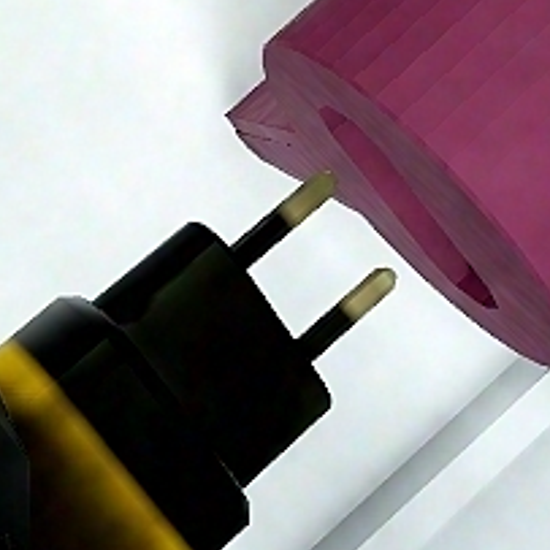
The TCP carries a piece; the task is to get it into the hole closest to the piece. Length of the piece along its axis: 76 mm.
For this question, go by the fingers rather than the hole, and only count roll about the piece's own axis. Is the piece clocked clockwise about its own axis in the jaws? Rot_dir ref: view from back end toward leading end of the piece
yes
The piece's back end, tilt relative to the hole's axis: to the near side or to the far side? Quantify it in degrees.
7 degrees to the near side
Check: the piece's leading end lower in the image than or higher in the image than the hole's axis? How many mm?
3 mm higher
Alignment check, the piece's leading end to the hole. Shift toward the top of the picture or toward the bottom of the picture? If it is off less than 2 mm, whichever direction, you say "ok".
down
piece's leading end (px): (363, 225)
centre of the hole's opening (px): (407, 209)
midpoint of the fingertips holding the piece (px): (48, 482)
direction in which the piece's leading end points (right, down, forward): [0.75, -0.63, 0.22]
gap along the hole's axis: 6 mm
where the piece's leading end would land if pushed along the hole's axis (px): (395, 195)
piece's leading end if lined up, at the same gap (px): (375, 239)
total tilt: 7 degrees
